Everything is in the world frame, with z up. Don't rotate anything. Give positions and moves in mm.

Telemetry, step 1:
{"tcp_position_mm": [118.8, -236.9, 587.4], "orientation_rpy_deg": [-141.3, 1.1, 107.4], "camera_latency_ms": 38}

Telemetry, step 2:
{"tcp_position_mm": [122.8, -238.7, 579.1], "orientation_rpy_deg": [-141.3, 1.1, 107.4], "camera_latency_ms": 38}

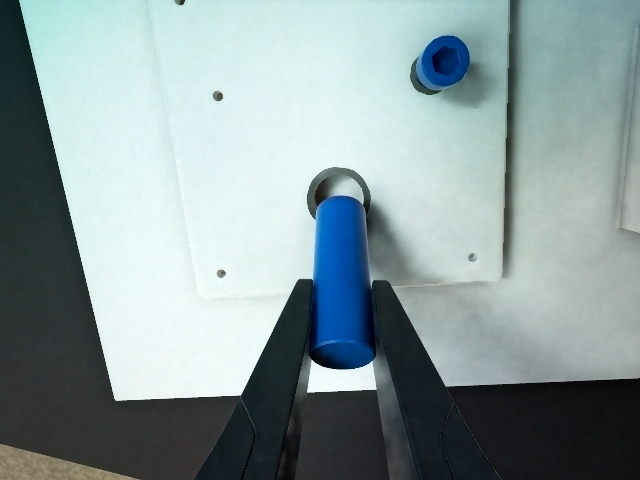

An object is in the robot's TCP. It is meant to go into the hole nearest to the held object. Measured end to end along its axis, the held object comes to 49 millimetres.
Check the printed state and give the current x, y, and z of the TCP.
[122.8, -238.7, 579.1]
